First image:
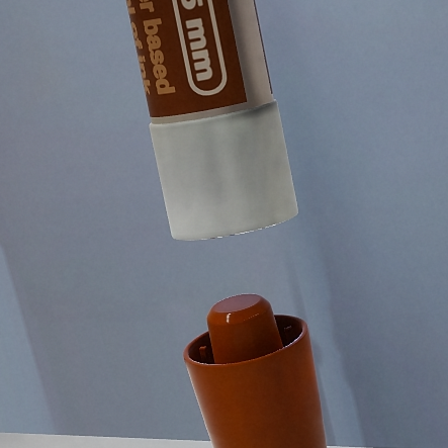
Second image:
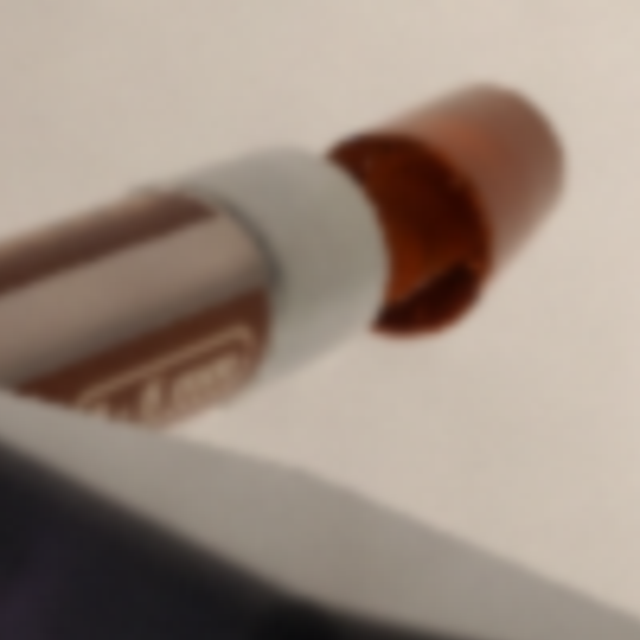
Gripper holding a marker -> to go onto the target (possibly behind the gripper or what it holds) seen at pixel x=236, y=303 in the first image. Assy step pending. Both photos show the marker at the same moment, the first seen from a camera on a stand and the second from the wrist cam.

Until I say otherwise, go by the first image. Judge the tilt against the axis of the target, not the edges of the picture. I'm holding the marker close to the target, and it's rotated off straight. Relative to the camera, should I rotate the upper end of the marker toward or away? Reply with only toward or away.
toward
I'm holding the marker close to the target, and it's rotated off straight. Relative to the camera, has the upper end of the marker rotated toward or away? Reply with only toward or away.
away
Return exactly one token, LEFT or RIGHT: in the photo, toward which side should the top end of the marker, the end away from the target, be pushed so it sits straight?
LEFT
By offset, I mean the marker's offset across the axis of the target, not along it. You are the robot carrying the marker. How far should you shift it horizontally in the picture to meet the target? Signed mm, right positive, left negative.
-2.4 mm
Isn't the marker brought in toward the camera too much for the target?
No
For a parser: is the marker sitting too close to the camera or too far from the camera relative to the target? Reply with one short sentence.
It is too far from the camera.
